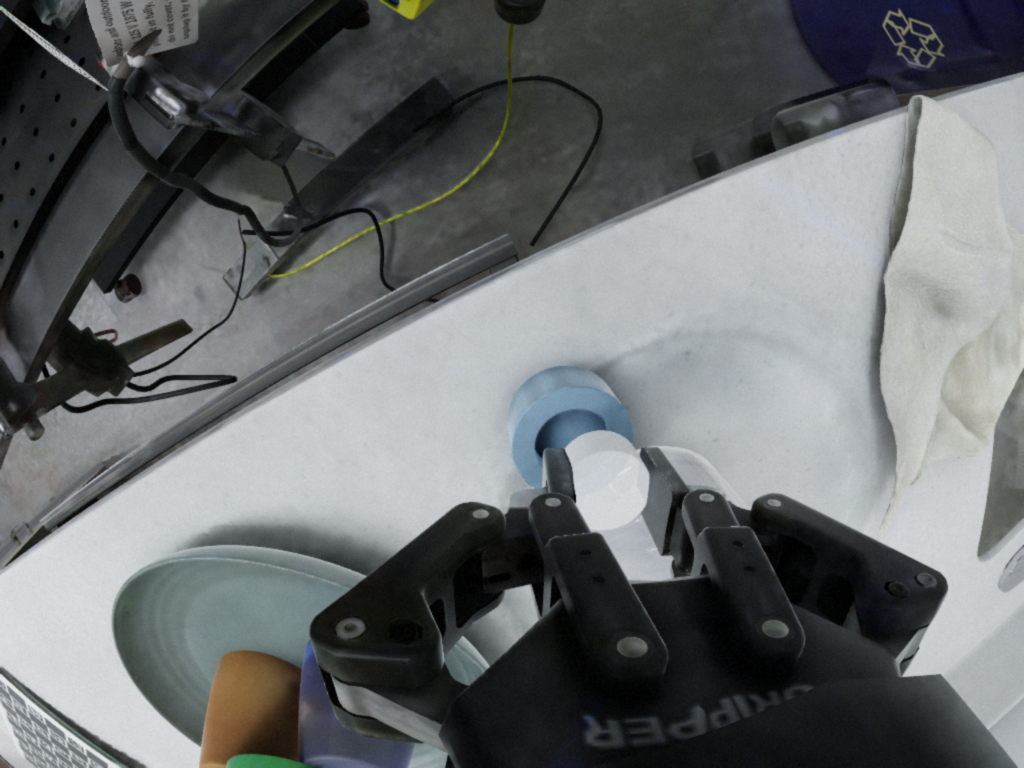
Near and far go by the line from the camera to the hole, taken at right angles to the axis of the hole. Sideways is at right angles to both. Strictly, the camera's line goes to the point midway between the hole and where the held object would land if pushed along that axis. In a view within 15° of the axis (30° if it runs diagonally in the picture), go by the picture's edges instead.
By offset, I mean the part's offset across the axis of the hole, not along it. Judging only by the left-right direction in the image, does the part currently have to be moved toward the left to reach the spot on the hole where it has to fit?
Yes
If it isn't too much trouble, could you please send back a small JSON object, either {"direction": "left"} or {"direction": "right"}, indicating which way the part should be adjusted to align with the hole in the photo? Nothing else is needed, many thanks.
{"direction": "left"}
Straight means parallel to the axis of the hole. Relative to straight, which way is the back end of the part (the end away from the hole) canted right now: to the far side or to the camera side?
Camera side
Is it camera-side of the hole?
No.
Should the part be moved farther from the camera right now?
No
